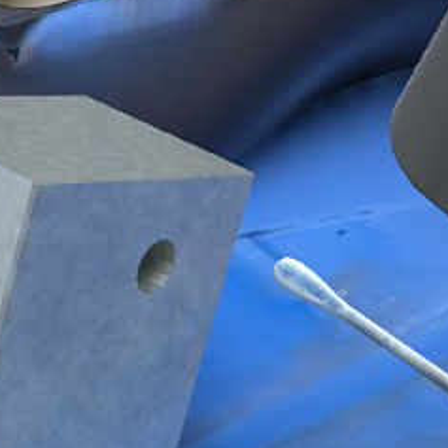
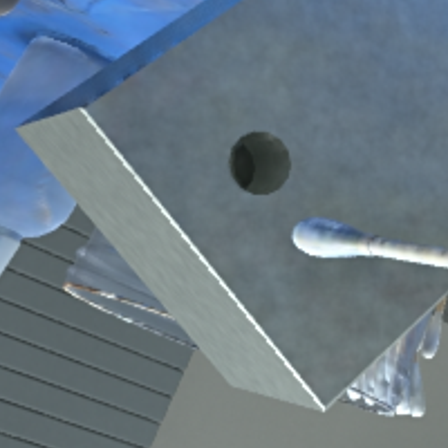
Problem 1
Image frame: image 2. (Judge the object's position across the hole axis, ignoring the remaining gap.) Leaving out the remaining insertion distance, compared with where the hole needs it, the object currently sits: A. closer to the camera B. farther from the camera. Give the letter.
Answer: A
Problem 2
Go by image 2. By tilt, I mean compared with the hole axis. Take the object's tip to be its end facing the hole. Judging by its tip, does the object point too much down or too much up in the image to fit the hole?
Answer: up
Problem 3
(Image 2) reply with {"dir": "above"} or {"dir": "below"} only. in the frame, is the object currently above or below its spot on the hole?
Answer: {"dir": "below"}
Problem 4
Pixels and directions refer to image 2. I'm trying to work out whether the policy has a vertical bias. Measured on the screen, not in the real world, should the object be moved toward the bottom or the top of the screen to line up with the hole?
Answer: Top
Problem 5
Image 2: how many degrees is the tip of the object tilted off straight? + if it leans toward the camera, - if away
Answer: +9°
